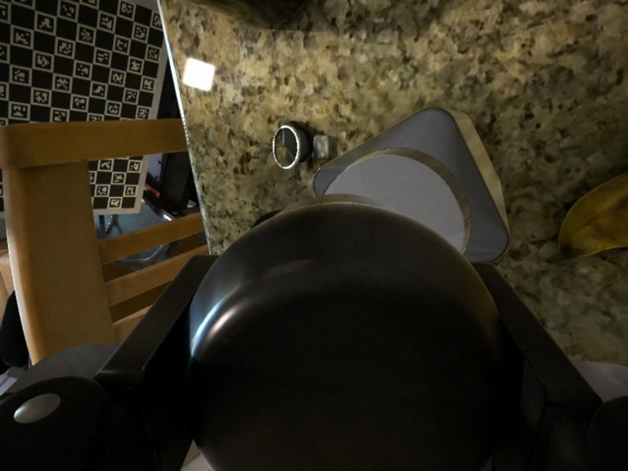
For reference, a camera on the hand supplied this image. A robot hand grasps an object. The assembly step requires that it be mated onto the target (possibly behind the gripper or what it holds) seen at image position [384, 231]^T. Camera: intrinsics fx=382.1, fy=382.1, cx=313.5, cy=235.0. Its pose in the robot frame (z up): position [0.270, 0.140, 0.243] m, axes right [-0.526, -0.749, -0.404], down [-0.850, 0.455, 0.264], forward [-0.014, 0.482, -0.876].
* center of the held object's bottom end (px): [338, 290]
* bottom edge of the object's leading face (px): [337, 375]
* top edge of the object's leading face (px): [340, 192]
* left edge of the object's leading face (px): [241, 287]
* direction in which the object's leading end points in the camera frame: [0.06, -0.28, 0.96]
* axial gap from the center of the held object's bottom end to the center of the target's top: 22.5 mm
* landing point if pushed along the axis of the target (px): [365, 260]
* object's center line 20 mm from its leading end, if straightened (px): [303, 330]
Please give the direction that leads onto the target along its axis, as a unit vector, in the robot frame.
[0.00, 0.00, -1.00]
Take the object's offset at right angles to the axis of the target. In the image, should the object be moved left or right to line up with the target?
Right
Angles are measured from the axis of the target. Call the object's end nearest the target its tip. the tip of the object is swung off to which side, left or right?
left
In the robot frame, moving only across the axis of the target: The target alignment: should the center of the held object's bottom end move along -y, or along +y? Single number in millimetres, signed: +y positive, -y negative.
-9.6
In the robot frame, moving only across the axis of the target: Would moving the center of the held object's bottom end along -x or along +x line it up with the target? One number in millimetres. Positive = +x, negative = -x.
4.8
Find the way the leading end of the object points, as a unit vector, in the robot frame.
[0.19, 0.29, -0.94]
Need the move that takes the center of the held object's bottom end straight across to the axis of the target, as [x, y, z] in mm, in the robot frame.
[4.8, -9.6, 0.0]
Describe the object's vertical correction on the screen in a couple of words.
Move it up
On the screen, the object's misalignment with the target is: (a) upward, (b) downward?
(b) downward
